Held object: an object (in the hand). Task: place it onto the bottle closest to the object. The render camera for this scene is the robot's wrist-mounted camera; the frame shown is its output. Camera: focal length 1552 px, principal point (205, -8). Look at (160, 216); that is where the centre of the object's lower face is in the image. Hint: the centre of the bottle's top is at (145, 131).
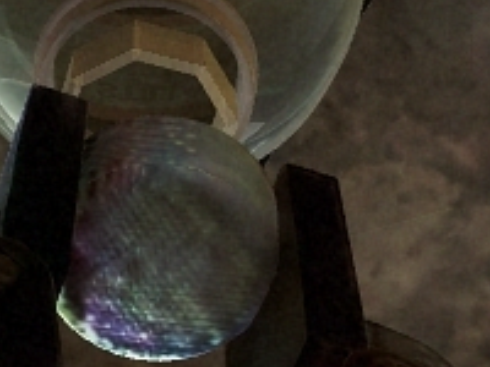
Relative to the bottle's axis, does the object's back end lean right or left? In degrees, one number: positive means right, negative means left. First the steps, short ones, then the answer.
Leading end at (160, 216)
10 mm back along its center line: (159, 266)
If it were straight, that would be at (161, 265)
The difference has a component of 1.9 px left
At about 9.14 px/mm, that's 1.9 / 9.14 = 0.2 mm
Its back end leans asin(0.2 / 10) = 1° that way, so its leading end points right
=> -1

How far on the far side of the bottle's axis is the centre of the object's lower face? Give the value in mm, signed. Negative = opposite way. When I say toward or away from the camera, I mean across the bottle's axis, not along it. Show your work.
Leading end at (160, 216), bottle at (145, 131)
Gap along the axis ≈ 5.1 mm
Pushed straight on, it lands at (160, 193)
Its miss has a component of 61.1 px away from the camera
Scale that way ≈ 7.4 px/mm
Offset = 61.1 / 7.4 = 8.3 mm
=> 8.3

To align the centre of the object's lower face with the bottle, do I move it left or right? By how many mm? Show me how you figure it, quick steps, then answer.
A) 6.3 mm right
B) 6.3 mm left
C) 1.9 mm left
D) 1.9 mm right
Leading end at (160, 216), bottle at (145, 131)
Gap along the axis ≈ 5.1 mm
Pushed straight on, it lands at (160, 193)
Its miss has a component of 16.0 px right
Scale that way ≈ 8.54 px/mm
Offset = 16.0 / 8.54 = 1.9 mm
=> C
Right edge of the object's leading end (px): (277, 217)
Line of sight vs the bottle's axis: 29°
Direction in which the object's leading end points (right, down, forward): [-0.01, -0.42, 0.91]
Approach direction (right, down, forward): [-0.03, -0.41, 0.91]
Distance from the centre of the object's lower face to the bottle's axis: 8.5 mm
